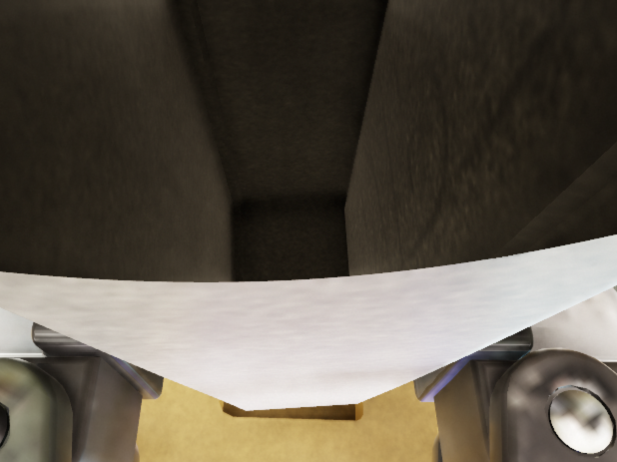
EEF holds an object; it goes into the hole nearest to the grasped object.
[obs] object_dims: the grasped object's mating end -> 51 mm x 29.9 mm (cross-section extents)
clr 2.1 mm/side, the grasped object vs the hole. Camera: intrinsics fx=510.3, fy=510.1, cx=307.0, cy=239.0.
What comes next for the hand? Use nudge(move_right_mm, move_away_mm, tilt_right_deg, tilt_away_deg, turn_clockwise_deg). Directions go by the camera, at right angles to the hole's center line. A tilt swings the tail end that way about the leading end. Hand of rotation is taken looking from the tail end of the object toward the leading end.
nudge(0.3, 0.5, 2, 9, 5)
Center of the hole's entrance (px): (295, 304)
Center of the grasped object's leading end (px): (294, 296)
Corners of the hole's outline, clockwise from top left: (236, 208), (358, 215), (367, 420), (215, 416)
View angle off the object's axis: 14°
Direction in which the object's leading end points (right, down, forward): [-0.01, 0.36, 0.93]
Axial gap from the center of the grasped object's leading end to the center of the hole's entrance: 0.0054 m
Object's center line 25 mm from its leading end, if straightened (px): (301, 246)
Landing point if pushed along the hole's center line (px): (293, 305)
